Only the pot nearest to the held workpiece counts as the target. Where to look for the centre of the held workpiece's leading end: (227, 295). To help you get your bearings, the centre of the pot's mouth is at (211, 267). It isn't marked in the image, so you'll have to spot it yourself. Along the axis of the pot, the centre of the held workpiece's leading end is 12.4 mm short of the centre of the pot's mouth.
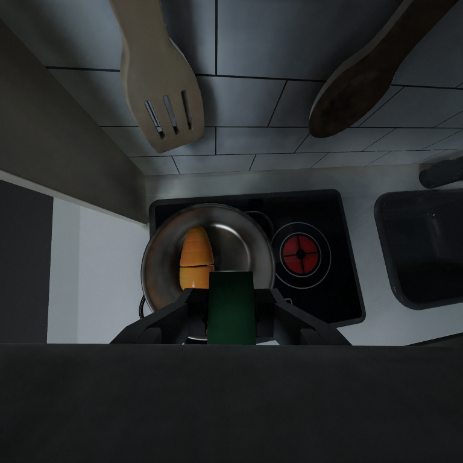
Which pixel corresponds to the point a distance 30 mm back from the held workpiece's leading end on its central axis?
(230, 304)
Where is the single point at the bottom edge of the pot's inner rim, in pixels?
(210, 337)
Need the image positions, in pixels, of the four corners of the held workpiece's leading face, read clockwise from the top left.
(212, 270), (242, 270), (244, 321), (210, 323)
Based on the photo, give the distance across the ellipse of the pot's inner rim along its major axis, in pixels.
133 px
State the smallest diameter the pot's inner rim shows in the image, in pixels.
127 px
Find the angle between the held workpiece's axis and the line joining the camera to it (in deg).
10 degrees
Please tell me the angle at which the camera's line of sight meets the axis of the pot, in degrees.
7 degrees
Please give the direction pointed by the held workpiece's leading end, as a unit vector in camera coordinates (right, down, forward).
[-0.09, 0.25, 0.96]
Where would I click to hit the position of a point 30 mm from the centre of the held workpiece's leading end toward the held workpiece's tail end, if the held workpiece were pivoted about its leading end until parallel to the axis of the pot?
(231, 311)
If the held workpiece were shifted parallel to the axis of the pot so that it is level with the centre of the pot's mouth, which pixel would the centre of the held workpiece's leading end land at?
(226, 291)
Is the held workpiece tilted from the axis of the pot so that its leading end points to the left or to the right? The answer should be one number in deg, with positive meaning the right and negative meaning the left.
1
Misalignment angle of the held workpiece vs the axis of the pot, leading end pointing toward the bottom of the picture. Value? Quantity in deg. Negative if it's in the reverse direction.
7
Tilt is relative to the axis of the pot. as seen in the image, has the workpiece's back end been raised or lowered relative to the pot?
it's been raised.
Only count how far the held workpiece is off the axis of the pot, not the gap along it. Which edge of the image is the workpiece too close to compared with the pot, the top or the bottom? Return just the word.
bottom
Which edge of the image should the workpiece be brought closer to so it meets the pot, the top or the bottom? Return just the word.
top
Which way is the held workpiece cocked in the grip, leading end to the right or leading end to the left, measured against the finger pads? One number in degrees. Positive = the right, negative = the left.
-5
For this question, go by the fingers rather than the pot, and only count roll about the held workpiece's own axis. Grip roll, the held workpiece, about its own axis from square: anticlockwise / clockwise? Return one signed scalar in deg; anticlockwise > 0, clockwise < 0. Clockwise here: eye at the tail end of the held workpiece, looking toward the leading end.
1
